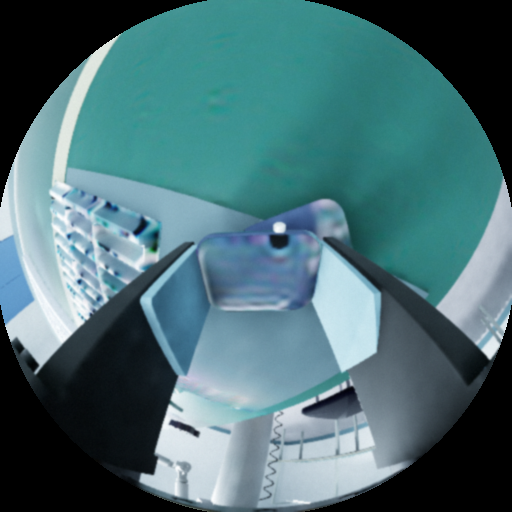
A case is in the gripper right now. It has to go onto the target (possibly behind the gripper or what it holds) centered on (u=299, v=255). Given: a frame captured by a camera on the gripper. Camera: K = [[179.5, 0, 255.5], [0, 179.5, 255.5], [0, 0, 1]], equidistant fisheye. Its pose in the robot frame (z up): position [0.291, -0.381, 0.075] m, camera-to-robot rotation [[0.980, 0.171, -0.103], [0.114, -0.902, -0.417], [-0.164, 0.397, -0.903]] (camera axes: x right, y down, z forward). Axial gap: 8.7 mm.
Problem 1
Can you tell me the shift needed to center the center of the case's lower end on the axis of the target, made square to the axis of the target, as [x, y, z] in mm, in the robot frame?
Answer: [15.4, 4.6, 0.0]
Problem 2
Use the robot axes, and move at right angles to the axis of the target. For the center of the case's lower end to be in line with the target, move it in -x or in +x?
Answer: +x
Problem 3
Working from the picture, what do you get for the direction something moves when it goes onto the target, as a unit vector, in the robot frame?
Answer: [0.00, 0.00, -1.00]
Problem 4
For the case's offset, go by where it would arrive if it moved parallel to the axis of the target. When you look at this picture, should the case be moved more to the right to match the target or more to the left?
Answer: right
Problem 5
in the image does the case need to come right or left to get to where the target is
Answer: right
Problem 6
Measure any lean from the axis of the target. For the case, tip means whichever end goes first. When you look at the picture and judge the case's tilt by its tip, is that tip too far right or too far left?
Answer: The tip is too far left.
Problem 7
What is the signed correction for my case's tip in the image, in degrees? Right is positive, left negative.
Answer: 9°
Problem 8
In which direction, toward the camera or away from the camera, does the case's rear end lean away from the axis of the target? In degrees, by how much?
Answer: 5° away
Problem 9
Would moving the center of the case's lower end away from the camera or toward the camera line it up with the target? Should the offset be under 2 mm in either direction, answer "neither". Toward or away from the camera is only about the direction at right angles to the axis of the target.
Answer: Toward
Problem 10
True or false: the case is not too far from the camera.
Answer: False
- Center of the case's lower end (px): [259, 268]
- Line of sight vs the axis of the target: 24°
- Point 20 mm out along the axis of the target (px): [303, 280]
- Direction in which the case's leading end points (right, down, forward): [0.00, -0.49, 0.87]
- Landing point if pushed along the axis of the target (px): [262, 259]
